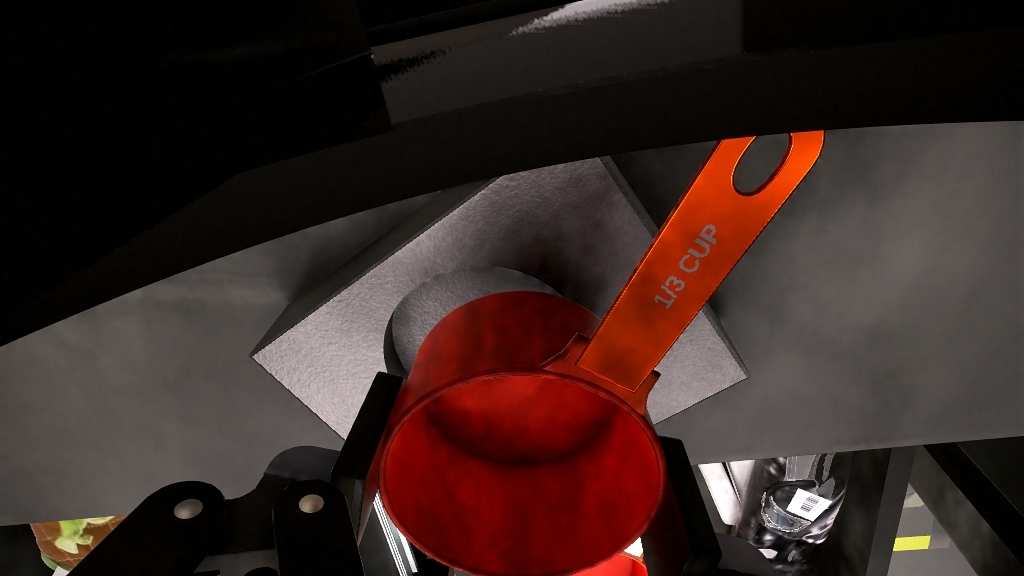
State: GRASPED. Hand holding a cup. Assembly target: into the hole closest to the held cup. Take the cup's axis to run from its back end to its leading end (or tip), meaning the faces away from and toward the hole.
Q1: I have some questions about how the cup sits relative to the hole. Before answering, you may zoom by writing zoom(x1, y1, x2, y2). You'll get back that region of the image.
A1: zoom(320, 86, 810, 576)
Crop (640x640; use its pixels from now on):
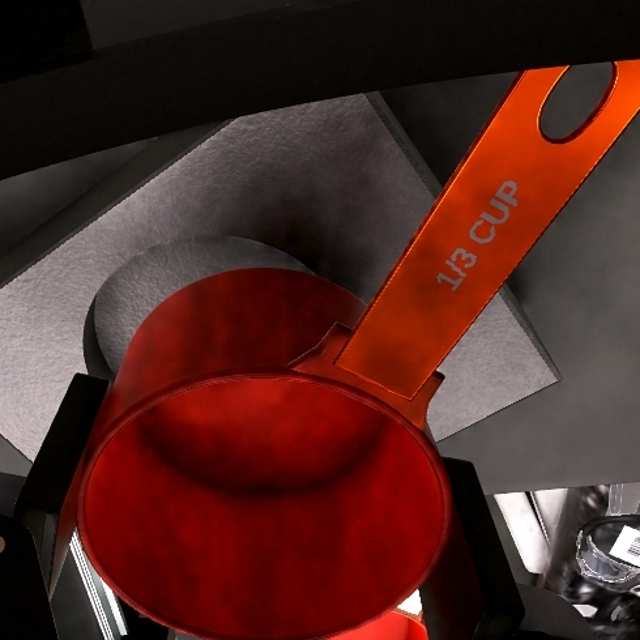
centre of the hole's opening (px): [216, 356]
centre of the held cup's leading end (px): [262, 386]
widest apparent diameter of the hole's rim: 269 px
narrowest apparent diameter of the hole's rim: 222 px
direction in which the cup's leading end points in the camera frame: [0.01, -0.46, 0.89]
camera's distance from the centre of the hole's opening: 17.8 cm
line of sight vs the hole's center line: 35.0 degrees
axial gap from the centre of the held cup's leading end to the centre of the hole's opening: 16 mm
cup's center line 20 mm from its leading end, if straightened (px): [260, 448]
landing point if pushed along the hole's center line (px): [263, 346]
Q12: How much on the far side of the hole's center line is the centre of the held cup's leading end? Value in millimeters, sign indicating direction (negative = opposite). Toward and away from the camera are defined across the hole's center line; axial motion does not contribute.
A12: -4
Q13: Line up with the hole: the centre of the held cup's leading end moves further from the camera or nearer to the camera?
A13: further
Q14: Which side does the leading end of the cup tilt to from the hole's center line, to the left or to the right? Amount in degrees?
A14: 1.0 degrees left
